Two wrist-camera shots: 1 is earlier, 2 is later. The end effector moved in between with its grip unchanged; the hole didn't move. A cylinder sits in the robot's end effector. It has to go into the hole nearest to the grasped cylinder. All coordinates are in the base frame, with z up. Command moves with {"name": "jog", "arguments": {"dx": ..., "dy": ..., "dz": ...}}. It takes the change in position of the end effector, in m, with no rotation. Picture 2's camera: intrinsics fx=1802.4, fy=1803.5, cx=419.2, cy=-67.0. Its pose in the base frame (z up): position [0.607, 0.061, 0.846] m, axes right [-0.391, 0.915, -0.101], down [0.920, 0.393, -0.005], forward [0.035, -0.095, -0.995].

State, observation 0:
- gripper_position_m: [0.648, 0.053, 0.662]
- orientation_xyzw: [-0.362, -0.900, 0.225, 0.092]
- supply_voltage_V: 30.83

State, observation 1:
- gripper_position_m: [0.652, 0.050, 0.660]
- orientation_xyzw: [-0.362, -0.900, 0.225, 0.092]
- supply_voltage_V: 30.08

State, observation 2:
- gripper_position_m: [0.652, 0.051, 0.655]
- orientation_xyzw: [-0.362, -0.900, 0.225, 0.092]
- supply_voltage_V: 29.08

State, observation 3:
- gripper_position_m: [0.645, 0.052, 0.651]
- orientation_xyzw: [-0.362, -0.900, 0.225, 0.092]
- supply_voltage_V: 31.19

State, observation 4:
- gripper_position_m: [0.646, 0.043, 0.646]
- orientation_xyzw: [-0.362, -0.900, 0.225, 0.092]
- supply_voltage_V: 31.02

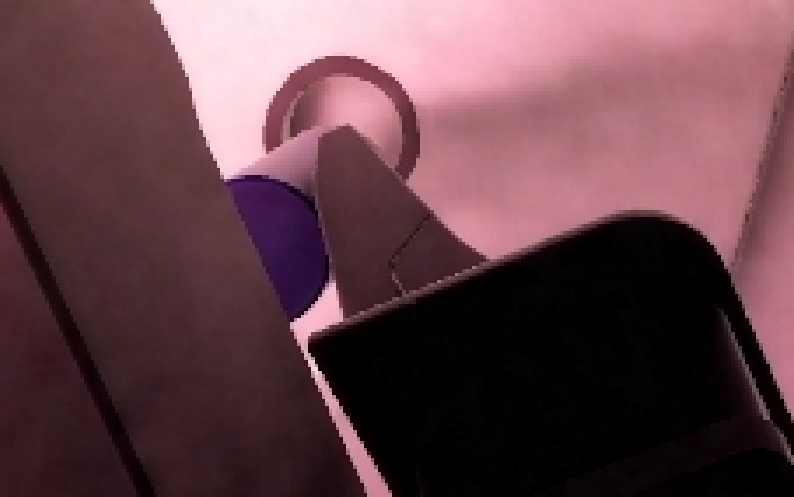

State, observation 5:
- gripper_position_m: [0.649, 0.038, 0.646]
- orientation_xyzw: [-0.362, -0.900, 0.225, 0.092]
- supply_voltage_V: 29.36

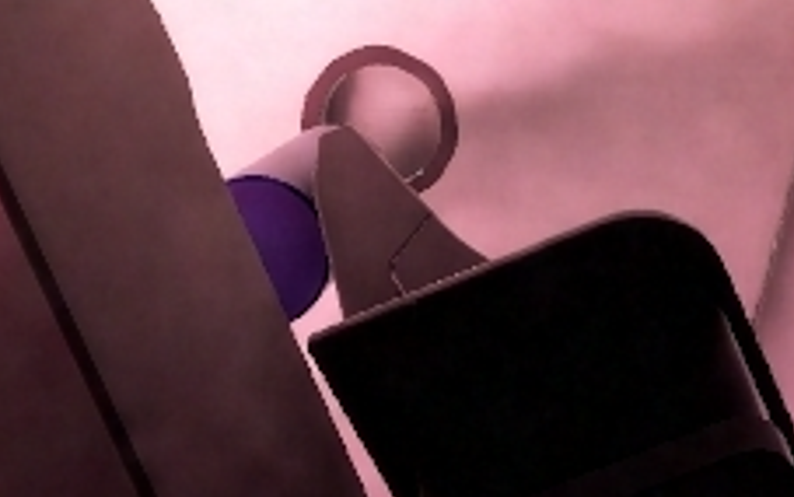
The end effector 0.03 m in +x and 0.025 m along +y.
{"name": "jog", "arguments": {"dx": 0.030, "dy": 0.025, "dz": 0.000}}

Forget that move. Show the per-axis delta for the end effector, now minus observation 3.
[0.004, -0.014, -0.005]
